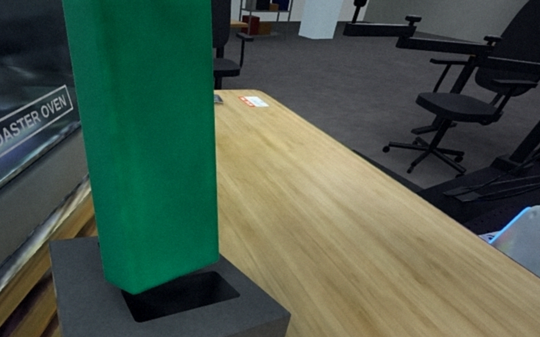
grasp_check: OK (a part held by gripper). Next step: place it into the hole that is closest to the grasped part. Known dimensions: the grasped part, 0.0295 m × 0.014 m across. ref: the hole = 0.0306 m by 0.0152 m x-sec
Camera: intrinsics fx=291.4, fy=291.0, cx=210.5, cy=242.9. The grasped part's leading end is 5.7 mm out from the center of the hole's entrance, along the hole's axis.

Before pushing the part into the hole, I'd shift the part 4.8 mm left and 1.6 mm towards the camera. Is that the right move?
Not yet. That move goes the wrong way. Tilt the part's rear end 8° right and 9° towards the camera, pivoting on its leading end. Twist it 16° clockwise, as seen from its rear end. Shift the part 4.8 mm right and 1.6 mm towards the camera. Then guide it straight in.
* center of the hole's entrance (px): [182, 292]
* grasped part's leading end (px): [166, 271]
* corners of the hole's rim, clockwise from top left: [119, 289], [215, 270], [242, 296], [136, 323]
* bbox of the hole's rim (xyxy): [119, 270, 242, 323]
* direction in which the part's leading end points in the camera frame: [0.04, 0.96, 0.28]
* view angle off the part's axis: 69°
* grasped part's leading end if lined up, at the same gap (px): [183, 275]
